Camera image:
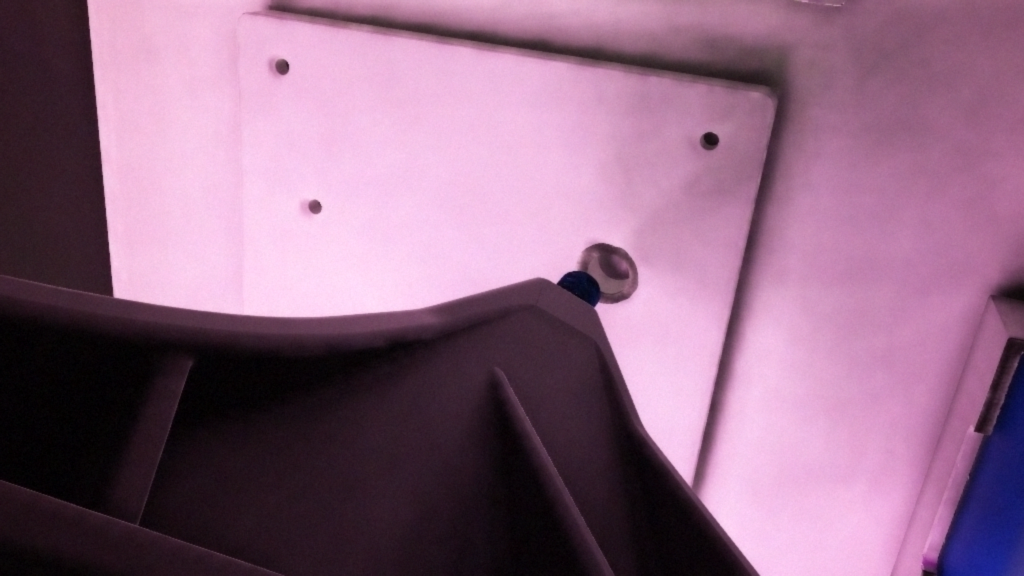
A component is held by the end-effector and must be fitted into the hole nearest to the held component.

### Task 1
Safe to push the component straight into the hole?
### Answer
Not yet. Move the component 1 mm right and 3 mm toward the bottom of the picture. Then guide it straight in.
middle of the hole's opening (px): (608, 274)
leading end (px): (579, 290)
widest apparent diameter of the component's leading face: 44 px
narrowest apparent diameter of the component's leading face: 39 px
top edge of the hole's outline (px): (609, 253)
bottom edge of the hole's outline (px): (607, 294)
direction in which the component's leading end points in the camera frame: [0.35, -0.35, 0.87]
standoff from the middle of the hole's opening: 19 mm
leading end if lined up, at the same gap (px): (583, 308)
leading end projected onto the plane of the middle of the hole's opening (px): (605, 258)
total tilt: 1.3°
